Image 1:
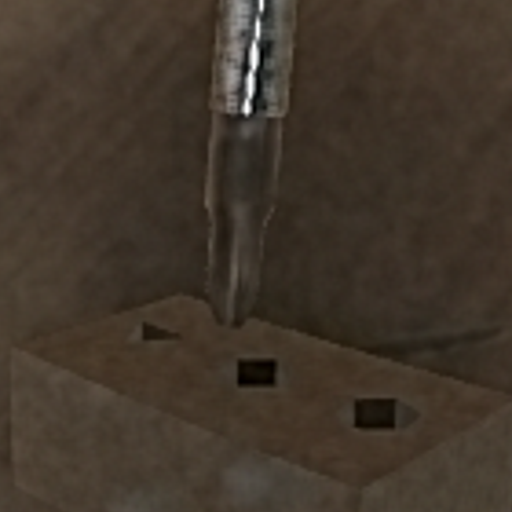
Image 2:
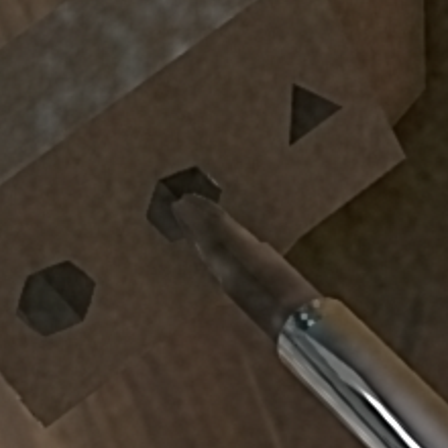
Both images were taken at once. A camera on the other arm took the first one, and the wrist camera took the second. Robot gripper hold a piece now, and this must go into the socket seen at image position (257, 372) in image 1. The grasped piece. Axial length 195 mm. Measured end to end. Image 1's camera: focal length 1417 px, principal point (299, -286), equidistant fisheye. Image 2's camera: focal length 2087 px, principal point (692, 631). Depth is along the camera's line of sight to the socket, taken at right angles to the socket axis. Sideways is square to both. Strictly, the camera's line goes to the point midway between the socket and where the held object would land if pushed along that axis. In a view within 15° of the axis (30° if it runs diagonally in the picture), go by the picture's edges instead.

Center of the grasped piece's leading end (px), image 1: (229, 326)
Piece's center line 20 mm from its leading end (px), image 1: (244, 151)
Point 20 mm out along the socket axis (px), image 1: (260, 210)
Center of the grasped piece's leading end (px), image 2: (181, 204)
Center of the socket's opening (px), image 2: (183, 204)
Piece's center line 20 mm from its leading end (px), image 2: (287, 308)
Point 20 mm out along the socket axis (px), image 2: (274, 291)
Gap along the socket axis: 8.1 mm
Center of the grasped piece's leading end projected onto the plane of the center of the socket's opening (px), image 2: (145, 170)
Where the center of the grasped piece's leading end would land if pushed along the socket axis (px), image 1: (228, 392)
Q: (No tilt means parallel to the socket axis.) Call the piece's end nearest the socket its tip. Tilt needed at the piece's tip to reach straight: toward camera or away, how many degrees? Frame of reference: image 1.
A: Away, 5°
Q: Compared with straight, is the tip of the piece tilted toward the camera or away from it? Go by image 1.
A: The tip is tilted 5° toward the camera.
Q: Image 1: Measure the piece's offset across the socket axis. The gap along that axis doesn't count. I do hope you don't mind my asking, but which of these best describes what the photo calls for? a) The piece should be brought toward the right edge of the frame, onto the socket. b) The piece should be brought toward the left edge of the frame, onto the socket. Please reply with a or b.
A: a
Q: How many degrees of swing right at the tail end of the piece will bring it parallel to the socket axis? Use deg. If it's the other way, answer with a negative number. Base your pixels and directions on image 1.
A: -4
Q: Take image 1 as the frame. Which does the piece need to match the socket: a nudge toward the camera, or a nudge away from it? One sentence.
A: It needs a nudge away from the camera.
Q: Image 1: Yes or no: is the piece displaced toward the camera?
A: Yes
